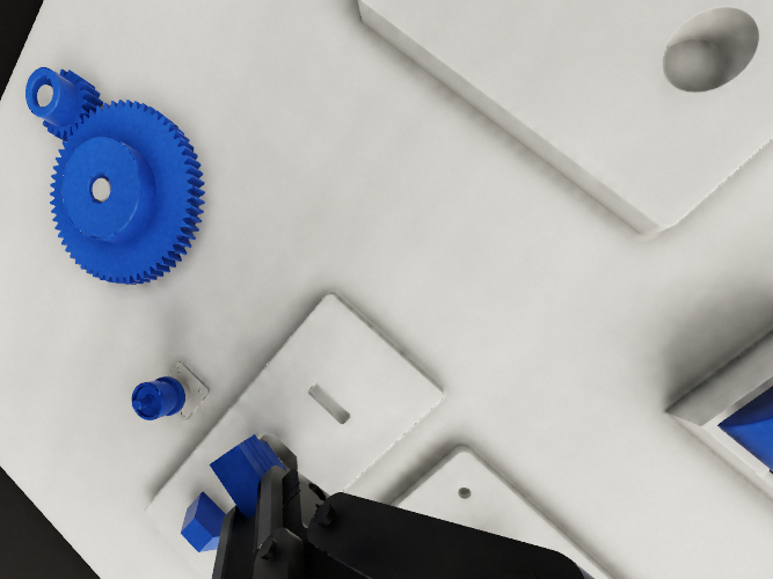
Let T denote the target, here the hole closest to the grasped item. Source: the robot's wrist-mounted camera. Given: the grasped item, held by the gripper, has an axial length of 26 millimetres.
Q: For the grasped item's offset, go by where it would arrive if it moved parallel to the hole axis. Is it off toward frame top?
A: No
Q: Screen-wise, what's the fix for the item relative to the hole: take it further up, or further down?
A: Take it further up on the screen.
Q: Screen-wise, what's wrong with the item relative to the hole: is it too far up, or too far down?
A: It's too far down on the screen.
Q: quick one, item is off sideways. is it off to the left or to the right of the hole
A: to the left
